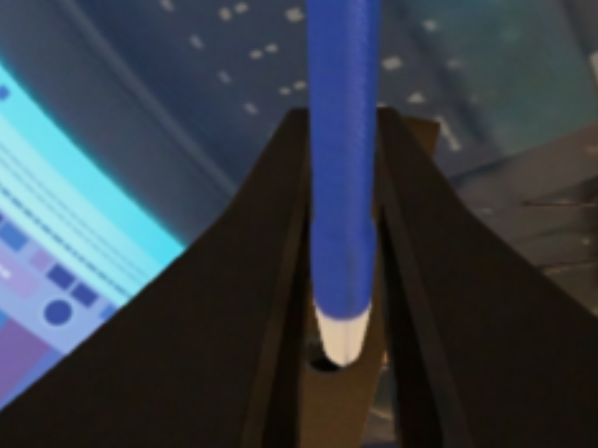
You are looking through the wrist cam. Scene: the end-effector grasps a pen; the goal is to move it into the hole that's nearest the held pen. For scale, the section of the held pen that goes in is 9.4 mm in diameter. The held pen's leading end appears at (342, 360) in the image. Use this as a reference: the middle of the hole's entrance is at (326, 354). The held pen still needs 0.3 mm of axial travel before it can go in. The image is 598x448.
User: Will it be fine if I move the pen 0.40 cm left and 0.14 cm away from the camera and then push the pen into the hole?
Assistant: No. Tilt the pen's rear end 4 degrees right, pivoting on its leading end. Then make that move, and guide it straight in.

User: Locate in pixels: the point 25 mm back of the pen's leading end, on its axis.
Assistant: (342, 318)

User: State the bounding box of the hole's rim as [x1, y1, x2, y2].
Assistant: [305, 336, 348, 372]

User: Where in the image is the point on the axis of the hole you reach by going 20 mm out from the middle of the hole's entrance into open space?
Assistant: (331, 320)

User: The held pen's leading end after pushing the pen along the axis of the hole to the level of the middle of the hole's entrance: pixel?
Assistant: (342, 361)
